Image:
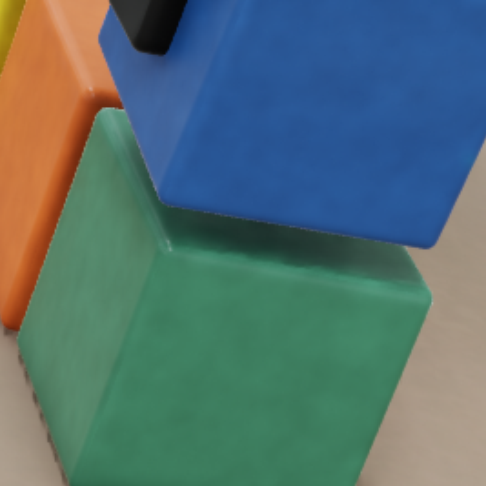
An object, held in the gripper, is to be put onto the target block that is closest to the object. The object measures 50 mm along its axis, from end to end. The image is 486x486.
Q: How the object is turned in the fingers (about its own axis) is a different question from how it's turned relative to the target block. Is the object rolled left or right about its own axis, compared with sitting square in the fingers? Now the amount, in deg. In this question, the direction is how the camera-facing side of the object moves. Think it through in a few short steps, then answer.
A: Across its leading end, its midline runs from [123, 122] to [393, 170]
Square in the fingers, that would run from [124, 124] to [392, 168]
So it's rolled about 1° left
Answer: 1° left

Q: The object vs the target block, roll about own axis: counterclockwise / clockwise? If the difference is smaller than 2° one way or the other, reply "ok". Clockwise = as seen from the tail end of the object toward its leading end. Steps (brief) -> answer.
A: Across its leading end, its midline runs from [123, 122] to [393, 170]
Matched to the target block, that would run from [123, 120] to [394, 172]
So it's rolled about 1° counterclockwise
Answer: ok

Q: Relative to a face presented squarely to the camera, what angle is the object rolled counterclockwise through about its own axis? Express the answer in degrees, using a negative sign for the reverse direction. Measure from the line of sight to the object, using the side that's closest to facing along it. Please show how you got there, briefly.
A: Across its leading end, its midline runs from [123, 122] to [393, 170]
Square to the camera, that would run from [124, 87] to [397, 205]
So it's rolled about 26° counterclockwise
Answer: 26

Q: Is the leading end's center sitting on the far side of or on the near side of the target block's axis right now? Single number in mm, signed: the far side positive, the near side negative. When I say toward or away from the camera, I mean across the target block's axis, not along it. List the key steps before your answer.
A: Leading end at [261, 146], target block at [265, 196]
Gap along the axis ≈ 10.2 mm
Pushed straight on, it lands at [241, 199]
Its miss has a component of 11.4 px to the near side
Scale that way ≈ 2.37 px/mm
Offset = 11.4 / 2.37 = 4.8 mm
Answer: -4.8

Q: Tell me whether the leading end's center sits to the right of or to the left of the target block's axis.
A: Left

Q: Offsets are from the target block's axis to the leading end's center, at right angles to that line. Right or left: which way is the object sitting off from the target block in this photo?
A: left

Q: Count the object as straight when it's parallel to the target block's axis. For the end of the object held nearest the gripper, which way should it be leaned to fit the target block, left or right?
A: left

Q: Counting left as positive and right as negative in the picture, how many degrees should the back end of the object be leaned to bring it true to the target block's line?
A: 2°

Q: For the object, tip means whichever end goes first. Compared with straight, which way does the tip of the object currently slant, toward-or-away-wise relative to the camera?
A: Away from the camera

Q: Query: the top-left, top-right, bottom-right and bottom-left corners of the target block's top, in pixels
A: [98, 101], [356, 153], [439, 295], [164, 245]

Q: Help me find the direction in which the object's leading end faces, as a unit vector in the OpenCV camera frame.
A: [-0.36, 0.78, 0.51]

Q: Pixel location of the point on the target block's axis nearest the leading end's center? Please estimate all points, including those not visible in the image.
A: [286, 144]
